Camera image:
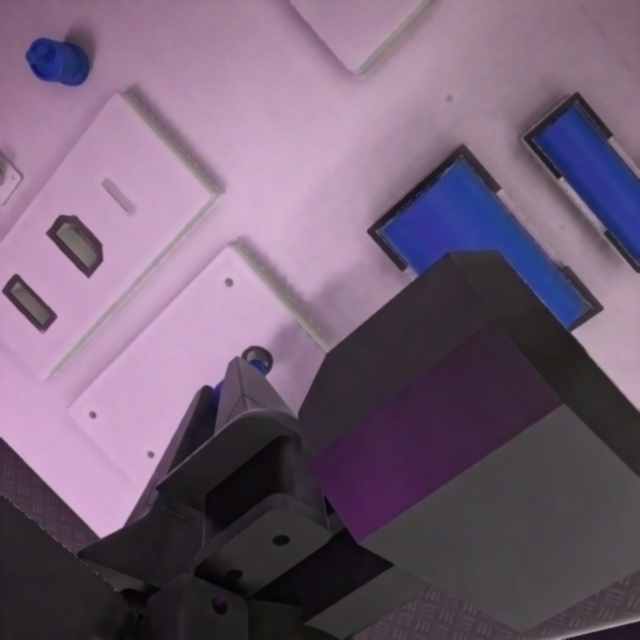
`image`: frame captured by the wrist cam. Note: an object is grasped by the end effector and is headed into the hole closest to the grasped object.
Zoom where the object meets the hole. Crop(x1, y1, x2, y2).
crop(220, 320, 320, 420)
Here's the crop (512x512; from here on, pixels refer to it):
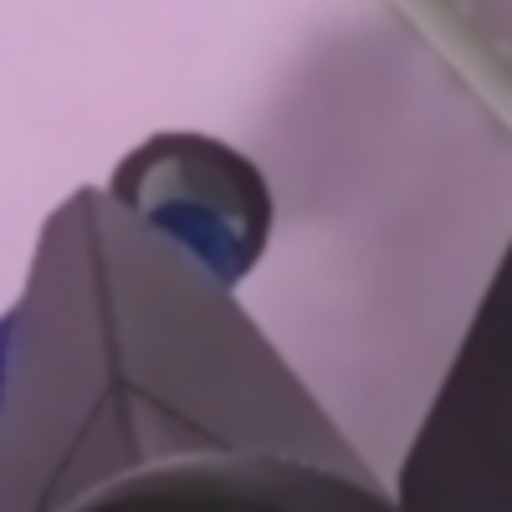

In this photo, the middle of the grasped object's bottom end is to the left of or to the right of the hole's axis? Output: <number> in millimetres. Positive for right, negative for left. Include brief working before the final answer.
Leading end at (188, 253), hole at (189, 211)
Gap along the axis ≈ 8.5 mm
Pushed straight in, it lands at (225, 209)
Its miss has a component of 36.8 px right
Scale that way ≈ 12.76 px/mm
Offset = 36.8 / 12.76 = 2.9 mm
Final answer: +2.9

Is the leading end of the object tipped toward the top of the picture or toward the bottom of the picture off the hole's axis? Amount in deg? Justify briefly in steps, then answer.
Leading end at (188, 253)
10 mm back along its center line: (142, 305)
If it were straight, that would be at (140, 308)
The difference has a component of 3.2 px toward the top of the picture
At about 13.41 px/mm, that's 3.2 / 13.41 = 0.2 mm
Its back end leans asin(0.2 / 10) = 1° that way, so its leading end points toward the bottom of the picture
Final answer: 1 deg down

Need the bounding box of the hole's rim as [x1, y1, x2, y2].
[134, 156, 245, 266]

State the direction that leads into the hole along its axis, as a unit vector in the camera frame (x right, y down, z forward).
[0.22, -0.30, 0.93]
